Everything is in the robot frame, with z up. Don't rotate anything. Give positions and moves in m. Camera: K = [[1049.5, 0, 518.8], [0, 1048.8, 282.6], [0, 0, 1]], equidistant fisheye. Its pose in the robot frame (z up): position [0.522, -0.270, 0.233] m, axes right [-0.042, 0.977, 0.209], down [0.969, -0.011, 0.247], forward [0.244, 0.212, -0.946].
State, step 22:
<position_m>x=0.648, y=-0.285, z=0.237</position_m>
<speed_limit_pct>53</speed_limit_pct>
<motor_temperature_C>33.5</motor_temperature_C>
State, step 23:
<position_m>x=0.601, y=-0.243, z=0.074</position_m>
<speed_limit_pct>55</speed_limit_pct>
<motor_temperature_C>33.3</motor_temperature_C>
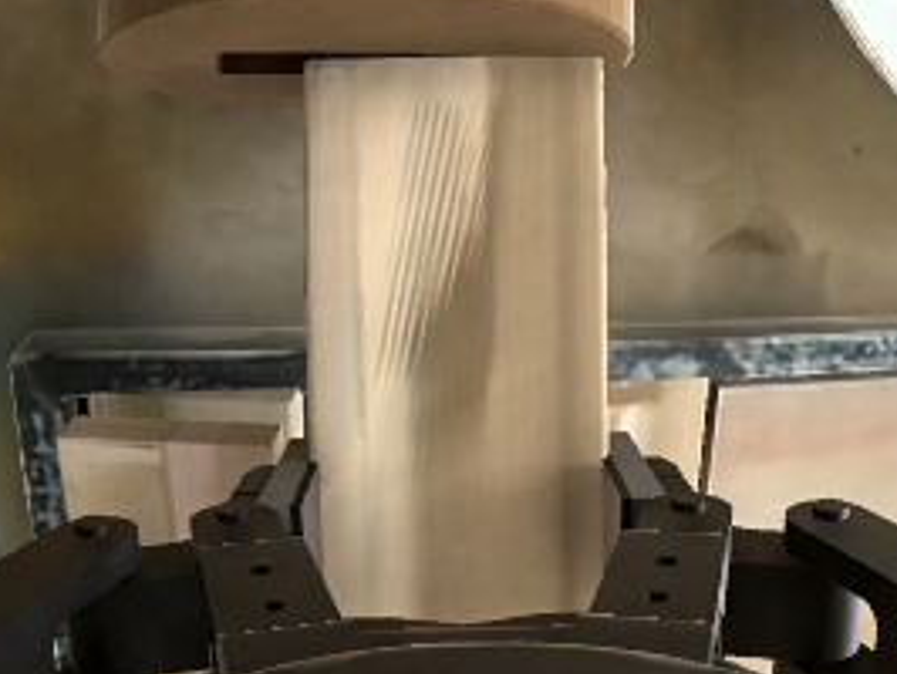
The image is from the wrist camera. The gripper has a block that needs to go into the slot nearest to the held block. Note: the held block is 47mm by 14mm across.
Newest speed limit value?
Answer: 55%
